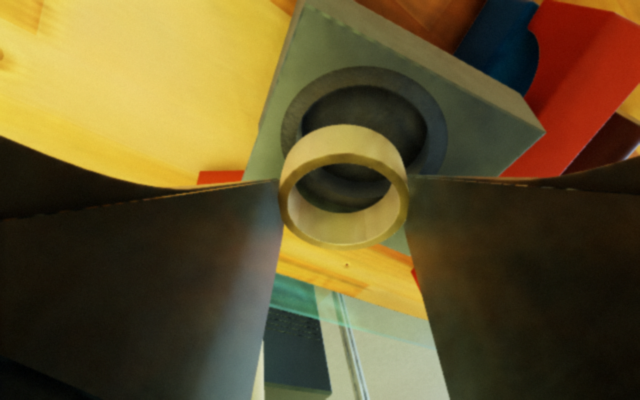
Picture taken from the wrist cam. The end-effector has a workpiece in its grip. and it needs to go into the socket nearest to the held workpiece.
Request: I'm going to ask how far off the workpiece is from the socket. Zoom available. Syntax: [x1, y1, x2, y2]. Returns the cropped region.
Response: [230, 0, 520, 290]
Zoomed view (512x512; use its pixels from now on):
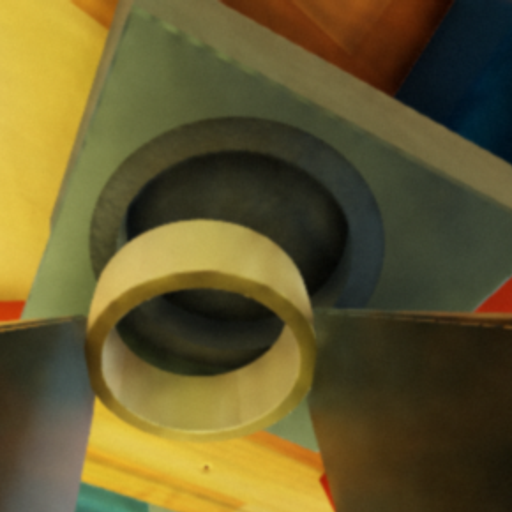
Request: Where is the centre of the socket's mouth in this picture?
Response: (230, 263)
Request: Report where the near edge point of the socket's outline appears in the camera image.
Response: (247, 150)
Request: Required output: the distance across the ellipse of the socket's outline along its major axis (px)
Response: 236 px
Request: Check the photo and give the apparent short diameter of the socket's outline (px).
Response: 199 px
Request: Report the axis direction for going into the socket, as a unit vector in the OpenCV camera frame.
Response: [0.15, -0.67, 0.73]
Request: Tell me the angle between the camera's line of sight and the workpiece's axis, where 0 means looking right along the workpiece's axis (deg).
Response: 38°
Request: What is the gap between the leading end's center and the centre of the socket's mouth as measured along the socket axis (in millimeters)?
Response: 3.0 mm
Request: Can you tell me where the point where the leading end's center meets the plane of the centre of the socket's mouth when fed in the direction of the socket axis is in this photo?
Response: (200, 303)
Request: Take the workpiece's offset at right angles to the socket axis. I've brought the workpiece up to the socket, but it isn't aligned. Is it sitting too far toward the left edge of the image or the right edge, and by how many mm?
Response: The left edge, 4.5 mm
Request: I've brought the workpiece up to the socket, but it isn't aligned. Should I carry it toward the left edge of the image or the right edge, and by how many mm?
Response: The right edge, 4.5 mm
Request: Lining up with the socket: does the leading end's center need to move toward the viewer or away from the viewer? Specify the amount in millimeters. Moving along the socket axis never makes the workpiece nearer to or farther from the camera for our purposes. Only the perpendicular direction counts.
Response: toward, 9.9 mm
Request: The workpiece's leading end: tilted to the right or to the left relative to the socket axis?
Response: left
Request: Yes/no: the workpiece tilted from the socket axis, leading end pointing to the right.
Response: no
